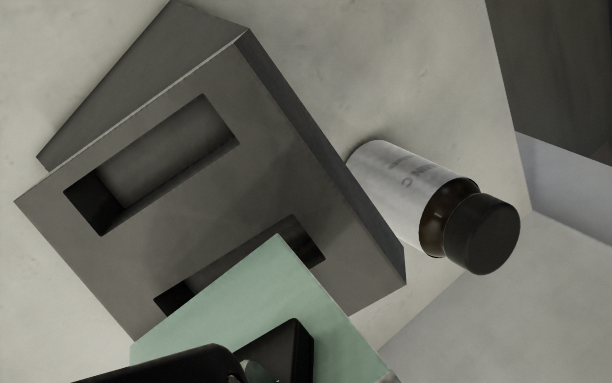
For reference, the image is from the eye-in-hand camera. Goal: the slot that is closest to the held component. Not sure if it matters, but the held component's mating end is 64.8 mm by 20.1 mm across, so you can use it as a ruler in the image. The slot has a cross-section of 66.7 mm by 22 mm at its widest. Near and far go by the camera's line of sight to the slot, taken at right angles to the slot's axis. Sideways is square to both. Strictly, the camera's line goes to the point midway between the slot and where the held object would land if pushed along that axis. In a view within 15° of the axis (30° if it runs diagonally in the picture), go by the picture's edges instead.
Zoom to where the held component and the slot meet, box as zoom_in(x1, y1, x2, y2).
zoom_in(30, 33, 380, 383)
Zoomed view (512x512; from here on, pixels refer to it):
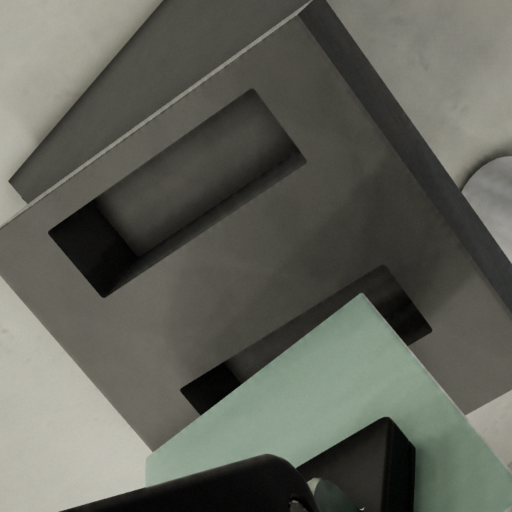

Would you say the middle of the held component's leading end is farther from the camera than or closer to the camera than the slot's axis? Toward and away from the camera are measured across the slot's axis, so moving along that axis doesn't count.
farther

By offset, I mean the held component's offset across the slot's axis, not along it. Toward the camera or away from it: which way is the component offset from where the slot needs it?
Away

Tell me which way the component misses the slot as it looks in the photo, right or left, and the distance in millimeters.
Left, 1.8 millimeters

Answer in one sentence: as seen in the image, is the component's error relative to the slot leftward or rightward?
Its error is leftward.

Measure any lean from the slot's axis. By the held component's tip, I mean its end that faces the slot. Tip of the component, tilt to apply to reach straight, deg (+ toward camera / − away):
17.2°

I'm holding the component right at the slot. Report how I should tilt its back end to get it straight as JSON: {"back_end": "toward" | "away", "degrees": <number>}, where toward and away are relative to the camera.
{"back_end": "away", "degrees": 17.2}

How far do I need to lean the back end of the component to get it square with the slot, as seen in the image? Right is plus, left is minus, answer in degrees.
-12.8°

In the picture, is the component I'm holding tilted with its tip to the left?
Yes
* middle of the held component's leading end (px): [278, 404]
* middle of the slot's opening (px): [303, 361]
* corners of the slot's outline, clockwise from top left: [178, 389], [383, 263], [434, 331], [229, 450]
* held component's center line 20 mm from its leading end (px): [288, 433]
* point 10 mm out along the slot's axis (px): [296, 380]
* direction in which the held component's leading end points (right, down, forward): [-0.22, -0.17, 0.96]
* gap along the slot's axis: 19.4 mm
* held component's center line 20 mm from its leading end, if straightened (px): [260, 450]
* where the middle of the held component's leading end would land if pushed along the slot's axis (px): [294, 365]
